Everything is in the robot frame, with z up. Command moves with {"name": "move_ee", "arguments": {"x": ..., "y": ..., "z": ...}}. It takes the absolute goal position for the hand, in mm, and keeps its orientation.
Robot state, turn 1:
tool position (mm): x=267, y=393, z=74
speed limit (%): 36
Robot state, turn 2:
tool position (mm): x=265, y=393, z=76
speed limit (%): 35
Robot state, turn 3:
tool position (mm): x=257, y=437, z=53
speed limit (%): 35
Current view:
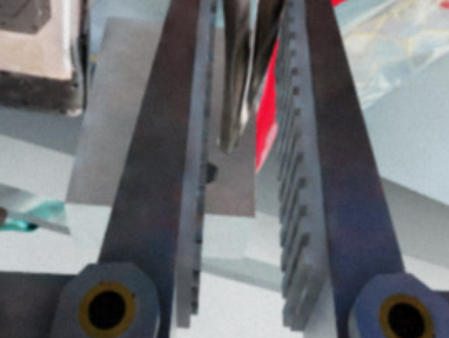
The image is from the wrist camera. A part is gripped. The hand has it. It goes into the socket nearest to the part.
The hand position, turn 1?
x=267, y=393, z=74
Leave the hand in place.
{"name": "move_ee", "arguments": {"x": 257, "y": 437, "z": 53}}
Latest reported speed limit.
35%
